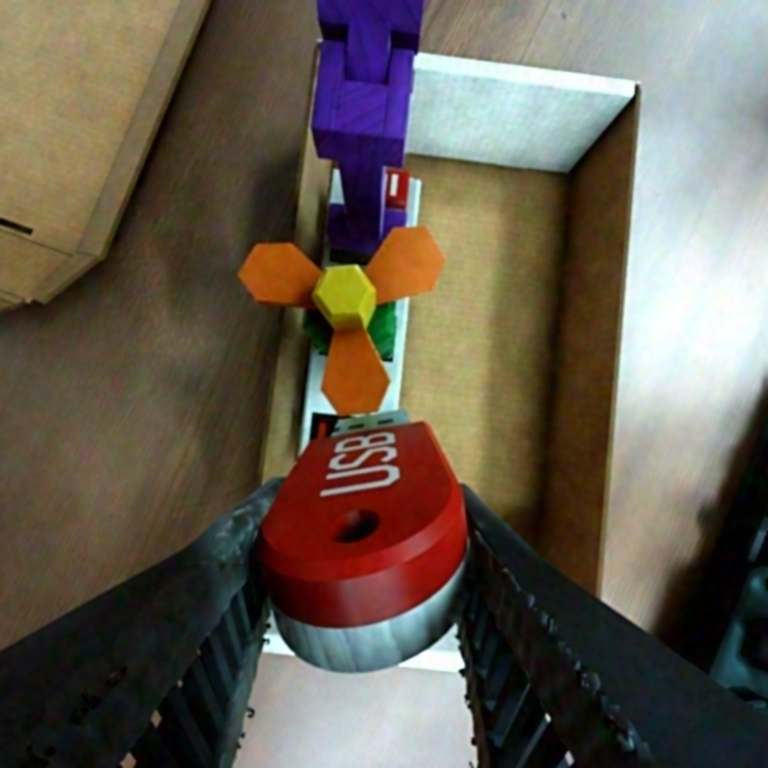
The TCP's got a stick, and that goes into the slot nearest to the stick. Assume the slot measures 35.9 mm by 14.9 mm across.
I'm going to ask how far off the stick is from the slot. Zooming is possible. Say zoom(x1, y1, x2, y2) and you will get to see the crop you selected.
zoom(260, 290, 580, 610)
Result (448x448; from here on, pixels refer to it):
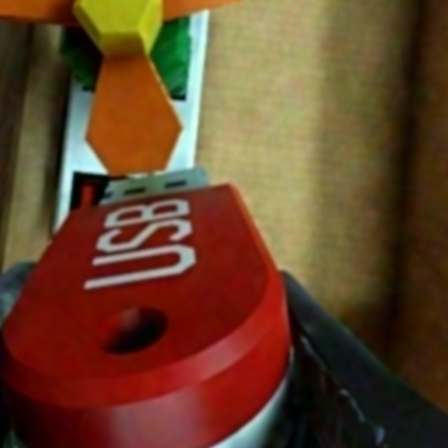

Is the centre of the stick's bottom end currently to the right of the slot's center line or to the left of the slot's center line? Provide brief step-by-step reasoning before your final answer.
Leading end at [159, 190], slot at [122, 203]
Gap along the axis ≈ 23.9 mm
Pushed straight in, it lands at [160, 184]
Its miss has a component of 37.9 px right
Scale that way ≈ 2.45 px/mm
Offset = 37.9 / 2.45 = 15.5 mm
Answer: Right

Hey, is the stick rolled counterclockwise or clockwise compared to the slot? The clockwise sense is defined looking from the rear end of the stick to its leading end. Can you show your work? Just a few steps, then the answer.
Across its leading end, its midline runs from [113, 197] to [206, 182]
Matched to the slot, that would run from [112, 185] to [206, 194]
So it's rolled about 16° counterclockwise
Answer: Counterclockwise

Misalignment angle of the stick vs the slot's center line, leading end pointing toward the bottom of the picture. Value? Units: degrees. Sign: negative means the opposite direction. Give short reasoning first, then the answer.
Leading end at [159, 190]
50 mm back along its center line: [155, 251]
If it were straight, that would be at [157, 207]
The difference has a component of 45.0 px toward the bottom of the picture
At about 4.14 px/mm, that's 45.0 / 4.14 = 10.9 mm
Its rear end leans asin(10.9 / 50) = 13° that way, so its leading end points toward the top of the picture
Answer: -13

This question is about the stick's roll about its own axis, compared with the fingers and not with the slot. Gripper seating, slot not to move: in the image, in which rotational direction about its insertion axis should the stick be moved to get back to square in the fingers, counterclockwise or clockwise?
Clockwise

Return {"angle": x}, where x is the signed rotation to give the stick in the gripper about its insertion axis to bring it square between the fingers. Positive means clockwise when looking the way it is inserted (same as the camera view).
{"angle": 12}

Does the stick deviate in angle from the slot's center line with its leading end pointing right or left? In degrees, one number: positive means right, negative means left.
+1

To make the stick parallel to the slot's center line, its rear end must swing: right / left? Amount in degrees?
1° right

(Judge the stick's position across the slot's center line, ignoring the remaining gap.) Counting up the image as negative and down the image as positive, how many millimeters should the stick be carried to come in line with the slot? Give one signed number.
+7.3 mm
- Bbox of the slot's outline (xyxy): [72, 175, 172, 230]
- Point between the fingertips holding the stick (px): [153, 291]
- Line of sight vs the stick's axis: 17°
